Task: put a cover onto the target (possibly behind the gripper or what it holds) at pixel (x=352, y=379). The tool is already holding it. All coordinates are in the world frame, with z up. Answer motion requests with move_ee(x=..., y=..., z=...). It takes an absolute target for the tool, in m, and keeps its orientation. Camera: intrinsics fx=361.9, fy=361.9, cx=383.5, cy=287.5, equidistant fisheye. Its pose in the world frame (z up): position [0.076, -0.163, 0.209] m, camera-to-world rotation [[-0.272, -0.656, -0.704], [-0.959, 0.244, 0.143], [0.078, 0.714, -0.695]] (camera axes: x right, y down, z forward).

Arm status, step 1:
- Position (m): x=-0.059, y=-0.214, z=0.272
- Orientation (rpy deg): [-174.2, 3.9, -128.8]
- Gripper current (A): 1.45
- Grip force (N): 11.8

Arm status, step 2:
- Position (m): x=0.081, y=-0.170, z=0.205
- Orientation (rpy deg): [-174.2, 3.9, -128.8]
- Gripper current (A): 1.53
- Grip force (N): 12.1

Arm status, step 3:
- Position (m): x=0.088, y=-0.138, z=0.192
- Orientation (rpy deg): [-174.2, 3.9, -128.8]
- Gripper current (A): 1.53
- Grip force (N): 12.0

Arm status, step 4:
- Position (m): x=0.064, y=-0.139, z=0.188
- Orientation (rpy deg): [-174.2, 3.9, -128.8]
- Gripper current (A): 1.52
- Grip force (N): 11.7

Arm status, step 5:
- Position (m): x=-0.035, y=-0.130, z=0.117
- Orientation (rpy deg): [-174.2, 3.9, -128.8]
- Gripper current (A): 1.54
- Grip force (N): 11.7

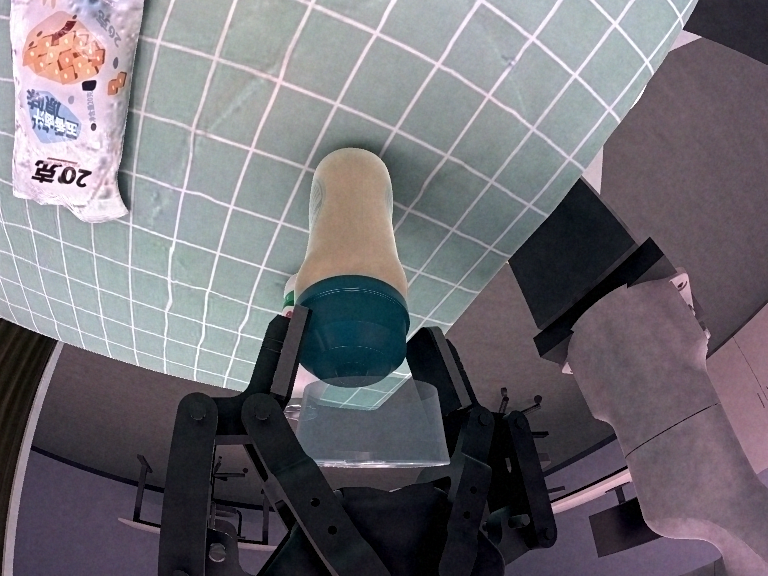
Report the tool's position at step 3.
x=0.088, y=-0.138, z=0.192
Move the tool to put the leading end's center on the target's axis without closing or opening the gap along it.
move_ee(x=-0.033, y=-0.124, z=0.117)
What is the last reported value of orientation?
[-174.2, 3.9, -128.8]
